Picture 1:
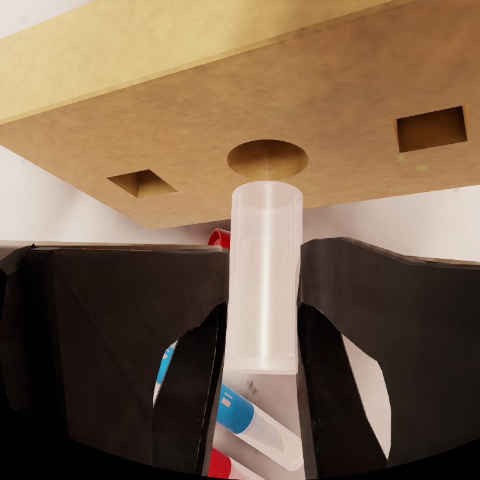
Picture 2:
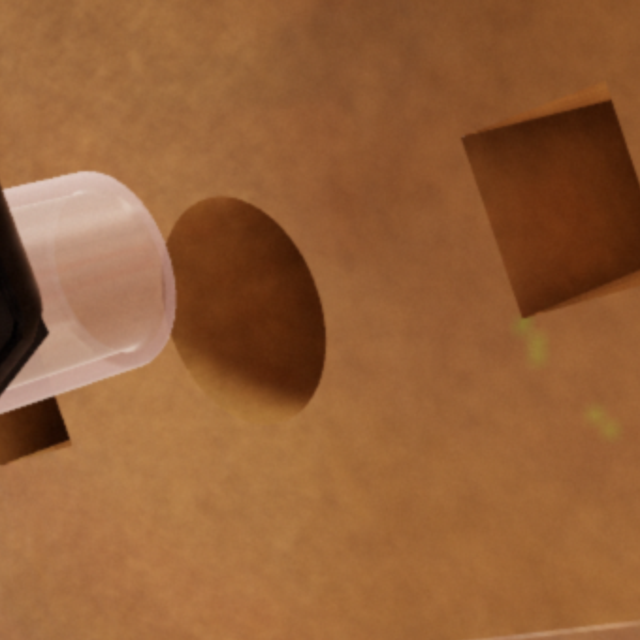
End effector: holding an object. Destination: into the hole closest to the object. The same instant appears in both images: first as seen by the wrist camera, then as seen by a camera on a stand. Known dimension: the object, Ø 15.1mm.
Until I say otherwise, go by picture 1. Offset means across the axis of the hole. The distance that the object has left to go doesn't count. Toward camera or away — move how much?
7 mm away from the camera.
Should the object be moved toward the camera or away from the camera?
away from the camera
